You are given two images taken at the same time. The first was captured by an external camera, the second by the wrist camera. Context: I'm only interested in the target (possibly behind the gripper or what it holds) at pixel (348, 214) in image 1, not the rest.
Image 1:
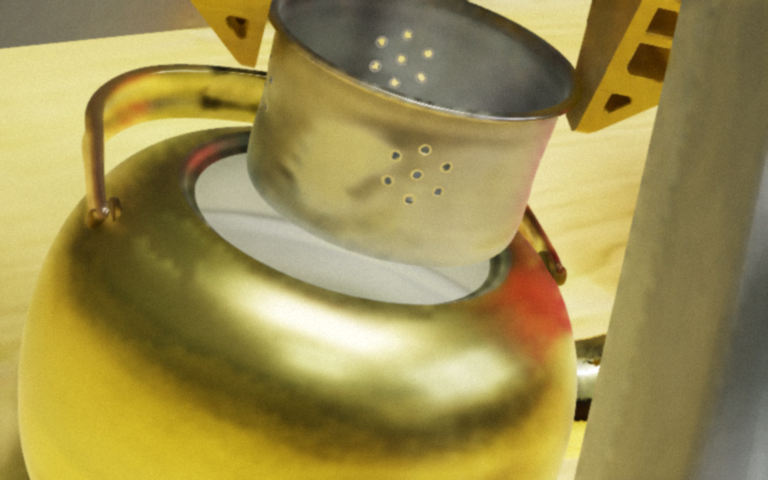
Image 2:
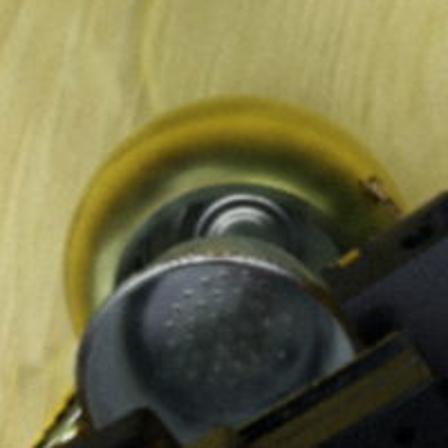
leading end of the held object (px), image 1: (377, 206)
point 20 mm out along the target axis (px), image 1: (371, 138)
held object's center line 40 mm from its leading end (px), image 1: (422, 52)
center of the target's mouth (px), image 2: (238, 311)
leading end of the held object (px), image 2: (227, 334)
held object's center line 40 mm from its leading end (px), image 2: (221, 389)
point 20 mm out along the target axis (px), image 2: (236, 334)
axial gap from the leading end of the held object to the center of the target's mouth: 2 mm
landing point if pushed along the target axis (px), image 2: (227, 332)
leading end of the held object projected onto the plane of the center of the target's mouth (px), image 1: (375, 212)
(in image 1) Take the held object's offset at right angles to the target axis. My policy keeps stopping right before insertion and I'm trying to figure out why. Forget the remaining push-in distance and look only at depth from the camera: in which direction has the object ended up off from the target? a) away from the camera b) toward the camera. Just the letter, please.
a
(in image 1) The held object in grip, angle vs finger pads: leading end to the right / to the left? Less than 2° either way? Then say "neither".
neither
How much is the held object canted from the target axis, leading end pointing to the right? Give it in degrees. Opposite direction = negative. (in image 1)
0
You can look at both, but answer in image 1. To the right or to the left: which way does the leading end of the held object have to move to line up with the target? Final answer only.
left
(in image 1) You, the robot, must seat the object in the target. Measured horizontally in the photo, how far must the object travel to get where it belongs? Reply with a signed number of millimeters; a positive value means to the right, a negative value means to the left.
-6 mm
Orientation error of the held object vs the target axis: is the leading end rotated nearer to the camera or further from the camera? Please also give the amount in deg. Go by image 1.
0°
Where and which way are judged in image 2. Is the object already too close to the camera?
No
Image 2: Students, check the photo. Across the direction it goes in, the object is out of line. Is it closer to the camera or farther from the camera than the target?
Farther
